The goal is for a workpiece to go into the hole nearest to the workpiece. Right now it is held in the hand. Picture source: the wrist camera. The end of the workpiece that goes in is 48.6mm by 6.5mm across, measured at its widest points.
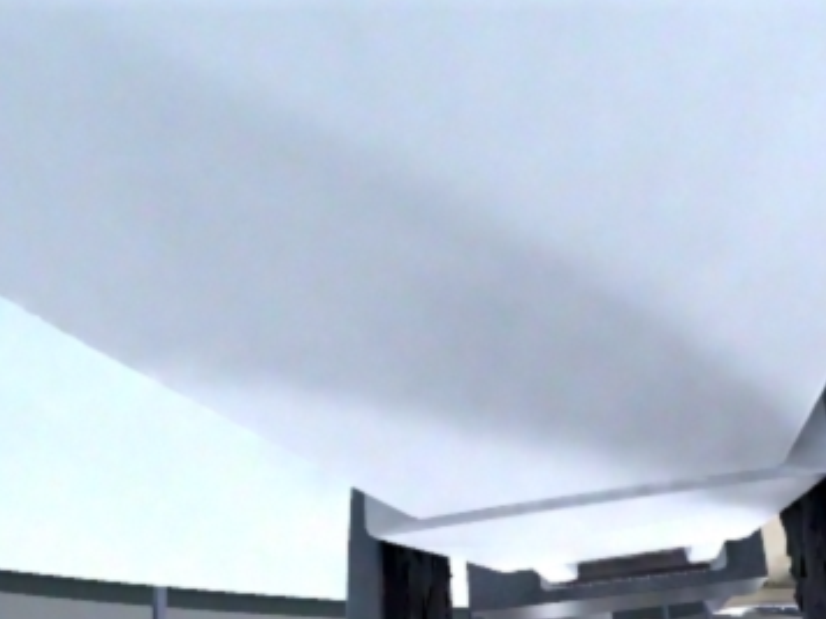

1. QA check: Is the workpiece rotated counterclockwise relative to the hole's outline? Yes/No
Yes

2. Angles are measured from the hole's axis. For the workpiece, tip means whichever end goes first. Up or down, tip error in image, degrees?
Up 4.1°
